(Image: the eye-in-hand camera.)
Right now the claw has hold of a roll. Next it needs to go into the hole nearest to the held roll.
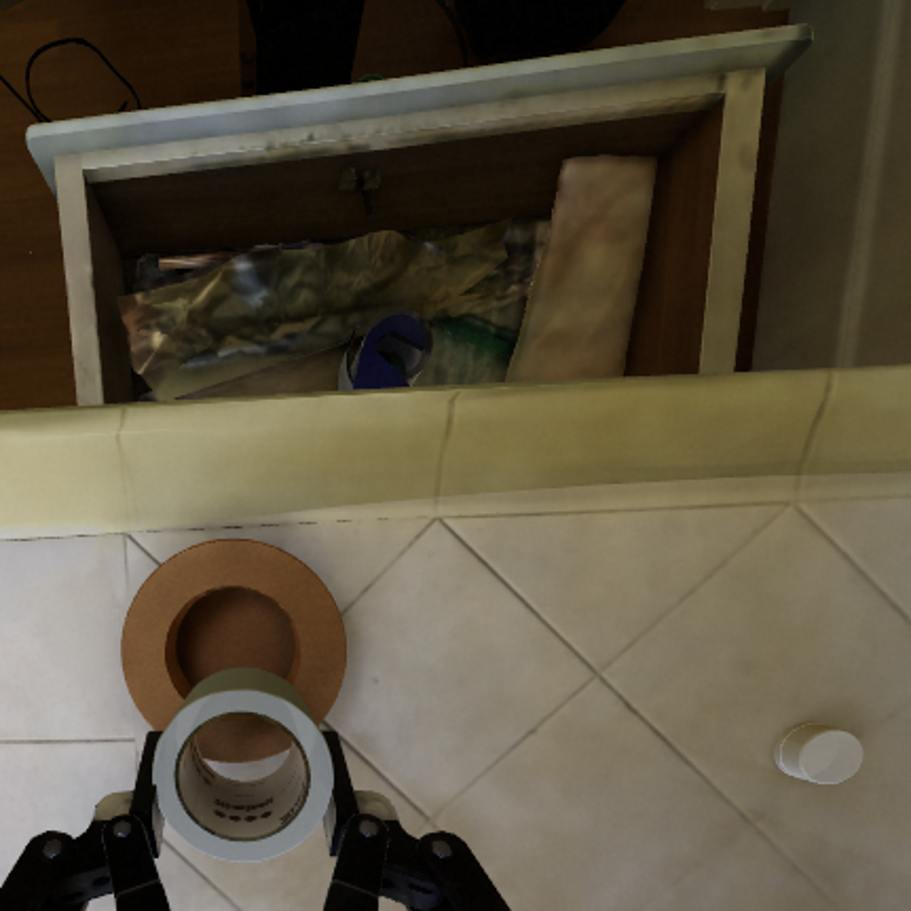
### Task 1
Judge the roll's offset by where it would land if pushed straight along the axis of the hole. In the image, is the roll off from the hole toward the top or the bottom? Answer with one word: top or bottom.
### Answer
bottom

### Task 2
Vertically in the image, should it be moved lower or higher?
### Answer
Higher

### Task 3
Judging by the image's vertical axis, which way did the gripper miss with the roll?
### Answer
Down

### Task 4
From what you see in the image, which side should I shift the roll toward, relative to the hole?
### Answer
The left

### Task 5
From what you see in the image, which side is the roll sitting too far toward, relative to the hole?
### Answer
The right
